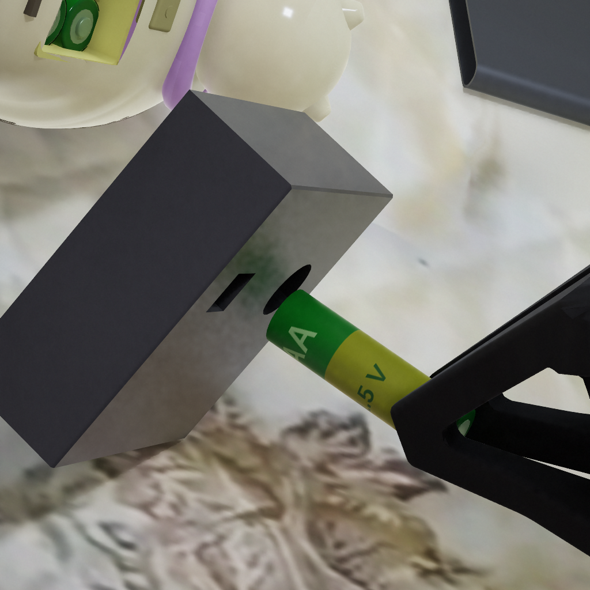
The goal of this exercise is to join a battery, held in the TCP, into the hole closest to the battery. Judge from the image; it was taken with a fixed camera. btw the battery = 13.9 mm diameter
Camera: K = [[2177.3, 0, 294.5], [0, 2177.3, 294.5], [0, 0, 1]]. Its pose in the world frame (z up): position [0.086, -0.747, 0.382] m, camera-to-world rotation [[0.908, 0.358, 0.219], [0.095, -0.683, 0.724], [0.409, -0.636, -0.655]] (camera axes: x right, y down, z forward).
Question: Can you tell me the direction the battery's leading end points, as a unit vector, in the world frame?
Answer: [-0.83, 0.53, -0.19]
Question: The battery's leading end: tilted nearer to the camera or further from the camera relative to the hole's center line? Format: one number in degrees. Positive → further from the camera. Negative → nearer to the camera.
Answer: 7
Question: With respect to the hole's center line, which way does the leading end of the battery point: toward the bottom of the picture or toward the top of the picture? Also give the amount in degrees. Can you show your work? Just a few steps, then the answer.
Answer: Leading end at [280, 311]
30 mm back along its center line: [384, 384]
If it were straight, that would be at [374, 401]
The difference has a component of 19.7 px toward the top of the picture
At about 4.45 px/mm, that's 19.7 / 4.45 = 4.4 mm
Its tail end leans asin(4.4 / 30) = 8° that way, so its leading end points toward the bottom of the picture
So: Down, 8 deg
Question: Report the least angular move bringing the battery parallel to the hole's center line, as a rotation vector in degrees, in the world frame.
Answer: [6, 9, -1]
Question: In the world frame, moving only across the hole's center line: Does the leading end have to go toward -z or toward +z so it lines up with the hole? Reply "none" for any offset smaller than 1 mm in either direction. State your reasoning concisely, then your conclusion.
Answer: Move toward the bottom of the picture ≈ -4.7 mm, along [-0.37, -0.56, -0.74]
Move further from the camera ≈ 2.0 mm, along [0.41, 0.62, -0.67]
z: -4.7 × -0.74 + 2.0 × -0.67 = 2.1 mm
So: +z
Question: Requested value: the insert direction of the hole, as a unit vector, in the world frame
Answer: [-0.84, 0.55, 0.00]
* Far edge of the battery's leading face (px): [288, 318]
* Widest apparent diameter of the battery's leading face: 61 px
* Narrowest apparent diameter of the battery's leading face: 20 px
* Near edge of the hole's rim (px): [281, 284]
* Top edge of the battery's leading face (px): [298, 286]
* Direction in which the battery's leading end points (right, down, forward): [-0.78, -0.54, 0.32]
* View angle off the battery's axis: 71 deg
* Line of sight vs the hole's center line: 77 deg
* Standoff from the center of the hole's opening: 2.9 mm
